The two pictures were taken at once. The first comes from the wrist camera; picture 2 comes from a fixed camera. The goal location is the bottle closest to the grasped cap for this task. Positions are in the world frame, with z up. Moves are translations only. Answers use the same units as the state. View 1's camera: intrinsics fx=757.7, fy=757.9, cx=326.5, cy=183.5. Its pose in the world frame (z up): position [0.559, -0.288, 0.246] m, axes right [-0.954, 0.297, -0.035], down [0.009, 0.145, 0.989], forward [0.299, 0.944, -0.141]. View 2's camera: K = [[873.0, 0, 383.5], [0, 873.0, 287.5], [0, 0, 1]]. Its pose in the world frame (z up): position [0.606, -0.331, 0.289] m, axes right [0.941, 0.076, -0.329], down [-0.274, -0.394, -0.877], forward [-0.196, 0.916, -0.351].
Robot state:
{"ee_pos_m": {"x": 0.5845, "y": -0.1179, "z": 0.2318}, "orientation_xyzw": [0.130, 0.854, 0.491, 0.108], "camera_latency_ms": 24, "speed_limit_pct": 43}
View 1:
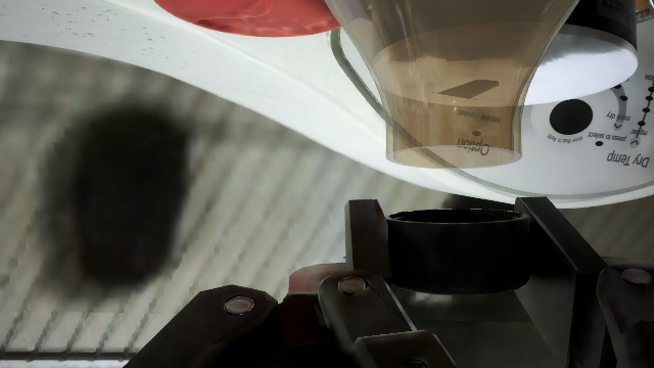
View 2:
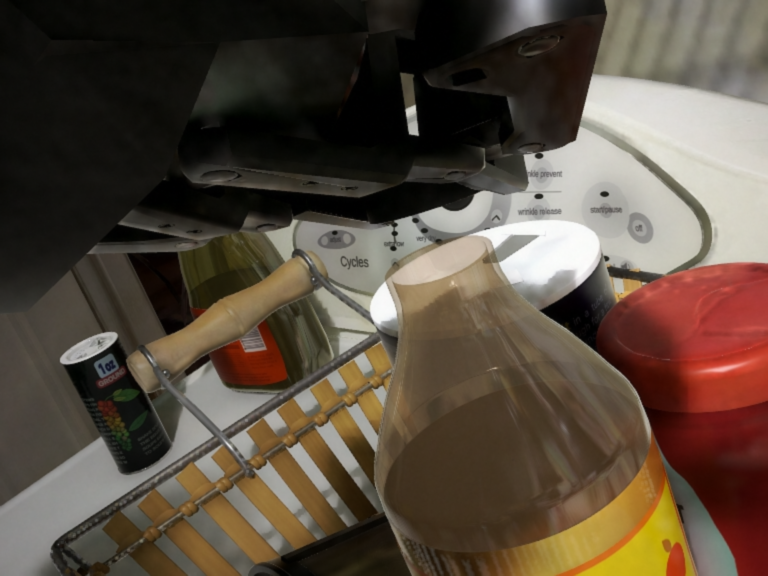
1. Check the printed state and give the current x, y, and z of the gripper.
{"x": 0.5845, "y": -0.1179, "z": 0.2318}
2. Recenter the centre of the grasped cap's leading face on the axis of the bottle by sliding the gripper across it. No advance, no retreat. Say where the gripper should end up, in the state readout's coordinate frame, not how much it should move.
{"x": 0.5835, "y": -0.1288, "z": 0.2318}
